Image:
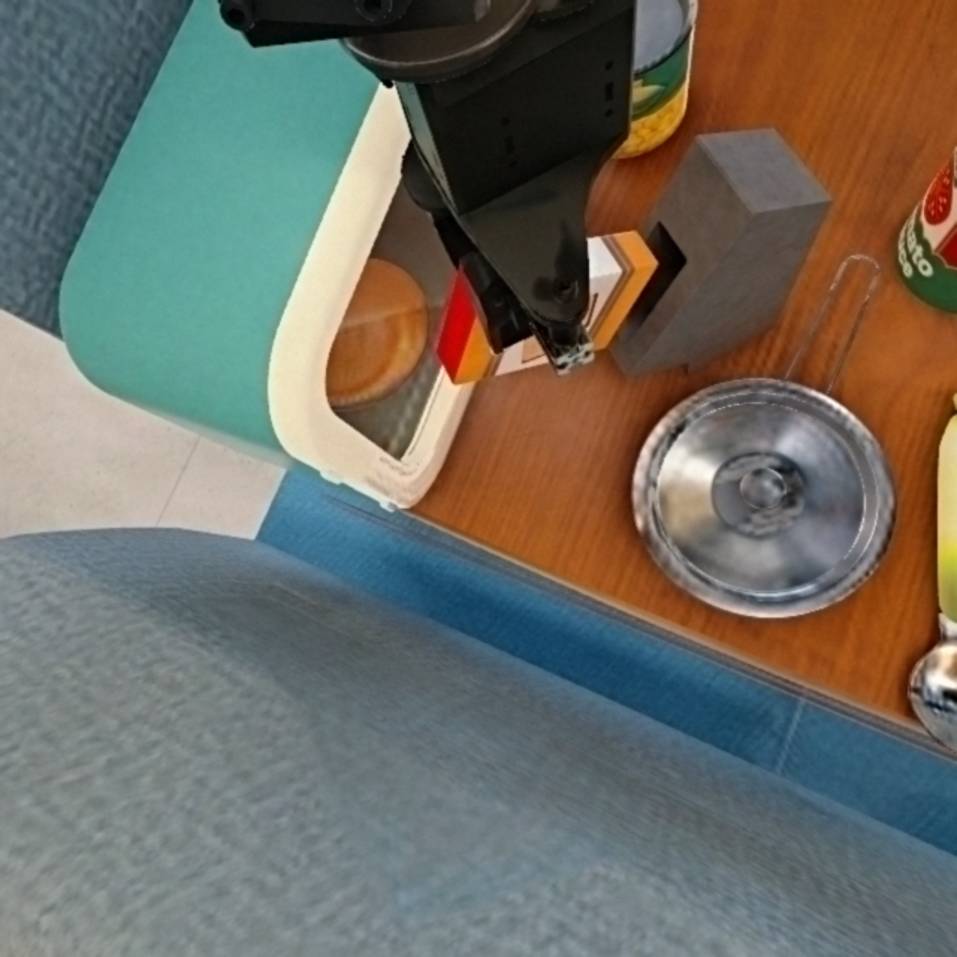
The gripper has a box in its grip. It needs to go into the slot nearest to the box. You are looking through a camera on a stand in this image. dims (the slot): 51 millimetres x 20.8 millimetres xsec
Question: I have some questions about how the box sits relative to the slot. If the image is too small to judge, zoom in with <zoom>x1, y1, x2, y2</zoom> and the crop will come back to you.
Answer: <zoom>410, 160, 780, 530</zoom>
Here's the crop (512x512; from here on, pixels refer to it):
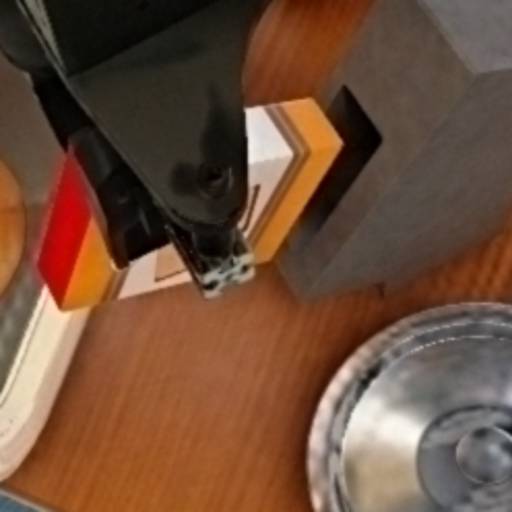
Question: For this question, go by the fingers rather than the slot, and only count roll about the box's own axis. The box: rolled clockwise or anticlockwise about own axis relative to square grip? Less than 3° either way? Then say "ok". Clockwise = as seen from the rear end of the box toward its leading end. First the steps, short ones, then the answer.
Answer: Across its leading end, its midline runs from [277, 161] to [307, 207]
Square in the fingers, that would run from [277, 160] to [307, 207]
So it's rolled about 1° anticlockwise
So: ok
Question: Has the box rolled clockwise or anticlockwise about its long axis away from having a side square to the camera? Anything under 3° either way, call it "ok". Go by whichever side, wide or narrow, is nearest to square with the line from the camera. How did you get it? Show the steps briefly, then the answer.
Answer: Across its leading end, its midline runs from [277, 161] to [307, 207]
Square to the camera, that would run from [287, 152] to [296, 215]
So it's rolled about 36° anticlockwise
So: Anticlockwise
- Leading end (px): [292, 183]
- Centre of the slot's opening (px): [319, 177]
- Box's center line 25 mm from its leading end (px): [219, 199]
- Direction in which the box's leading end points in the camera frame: [0.88, -0.28, 0.38]
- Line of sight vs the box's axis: 52°
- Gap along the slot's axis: 12.3 mm
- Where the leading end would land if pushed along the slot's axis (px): [325, 176]
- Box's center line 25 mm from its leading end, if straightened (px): [220, 199]
